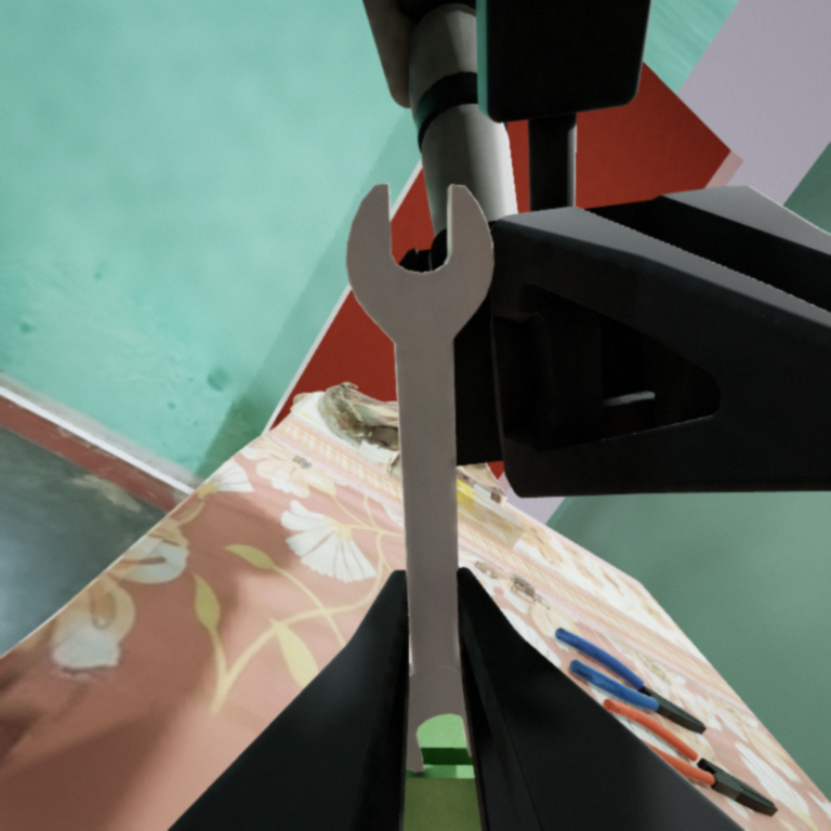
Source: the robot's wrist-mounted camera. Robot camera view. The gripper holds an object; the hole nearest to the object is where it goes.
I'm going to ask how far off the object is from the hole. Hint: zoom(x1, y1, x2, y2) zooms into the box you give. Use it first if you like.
zoom(170, 371, 630, 831)
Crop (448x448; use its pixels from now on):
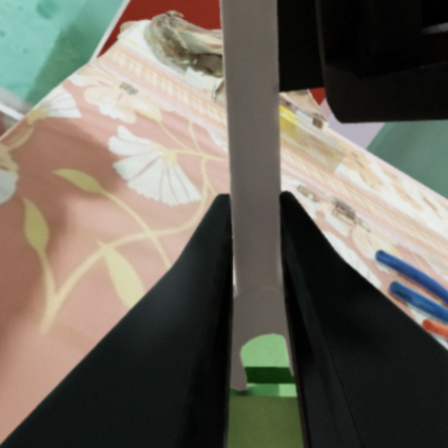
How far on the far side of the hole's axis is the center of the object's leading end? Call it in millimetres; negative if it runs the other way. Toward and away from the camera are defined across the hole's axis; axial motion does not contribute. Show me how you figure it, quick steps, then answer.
Leading end at [262, 378], hole at [296, 375]
Gap along the axis ≈ 2.2 mm
Pushed straight in, it lands at [262, 385]
Its miss has a component of 13.9 px to the near side
Scale that way ≈ 3.22 px/mm
Offset = 13.9 / 3.22 = 4.3 mm
So: -4.3
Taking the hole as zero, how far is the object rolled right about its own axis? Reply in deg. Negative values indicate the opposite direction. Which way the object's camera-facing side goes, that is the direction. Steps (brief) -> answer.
Across its leading end, its midline runs from [231, 385] to [292, 372]
Matched to the hole, that would run from [231, 380] to [293, 377]
So it's rolled about 10° right
So: 10
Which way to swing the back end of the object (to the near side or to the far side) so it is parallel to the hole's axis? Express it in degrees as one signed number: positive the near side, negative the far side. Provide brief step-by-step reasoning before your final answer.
Leading end at [262, 378]
50 mm back along its center line: [254, 218]
If it were straight, that would be at [265, 207]
The difference has a component of 10.2 px to the near side
At about 2.1 px/mm, that's 10.2 / 2.1 = 4.9 mm
Its back end leans asin(4.9 / 50) = 6° that way, so its leading end points to the far side
So: -6
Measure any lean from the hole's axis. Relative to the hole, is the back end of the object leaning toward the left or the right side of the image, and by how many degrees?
Toward the left side, 3 degrees
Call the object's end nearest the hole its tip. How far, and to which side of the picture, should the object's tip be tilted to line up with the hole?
3° to the left
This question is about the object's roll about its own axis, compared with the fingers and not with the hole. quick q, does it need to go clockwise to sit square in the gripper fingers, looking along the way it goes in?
yes
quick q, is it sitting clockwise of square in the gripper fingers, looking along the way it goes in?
no
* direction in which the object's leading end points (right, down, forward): [0.05, 0.97, 0.24]
